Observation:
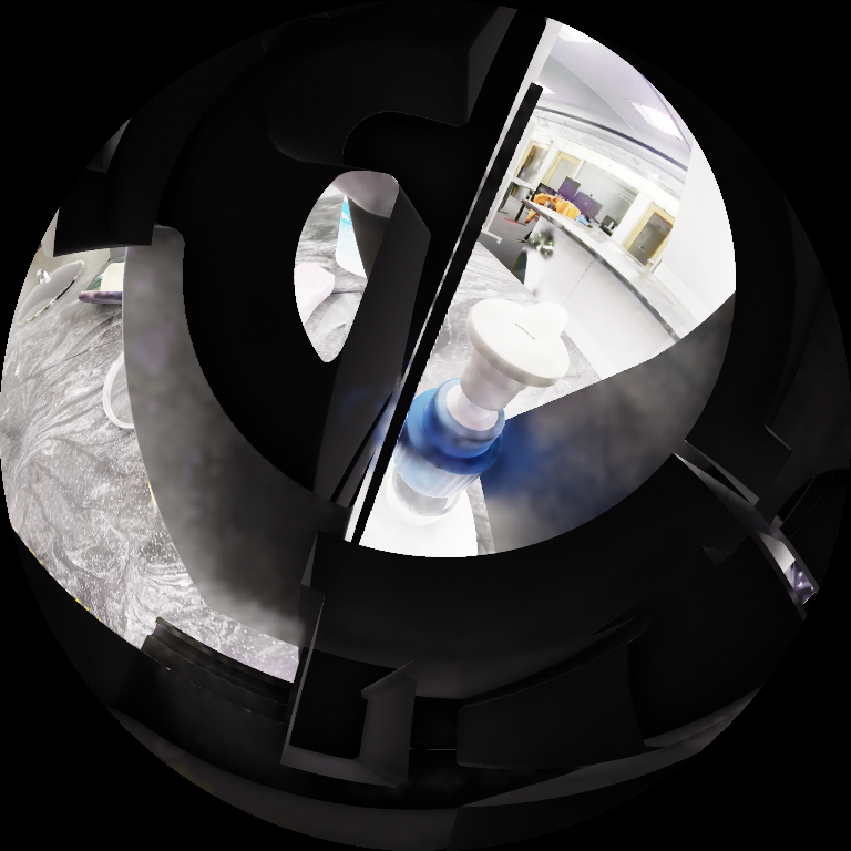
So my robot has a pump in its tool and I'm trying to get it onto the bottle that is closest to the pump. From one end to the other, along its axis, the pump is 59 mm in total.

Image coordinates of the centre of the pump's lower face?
(435, 457)
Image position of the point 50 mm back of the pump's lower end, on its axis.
(506, 357)
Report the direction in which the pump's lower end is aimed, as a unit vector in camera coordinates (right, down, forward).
[-0.28, 0.52, 0.81]
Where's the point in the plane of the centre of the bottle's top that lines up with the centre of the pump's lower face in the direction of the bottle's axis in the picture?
(429, 465)
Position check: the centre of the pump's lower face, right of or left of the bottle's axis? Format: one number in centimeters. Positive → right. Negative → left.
0.06
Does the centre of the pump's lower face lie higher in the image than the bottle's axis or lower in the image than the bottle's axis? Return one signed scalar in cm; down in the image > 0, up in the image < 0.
-0.63
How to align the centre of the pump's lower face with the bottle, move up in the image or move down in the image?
Down
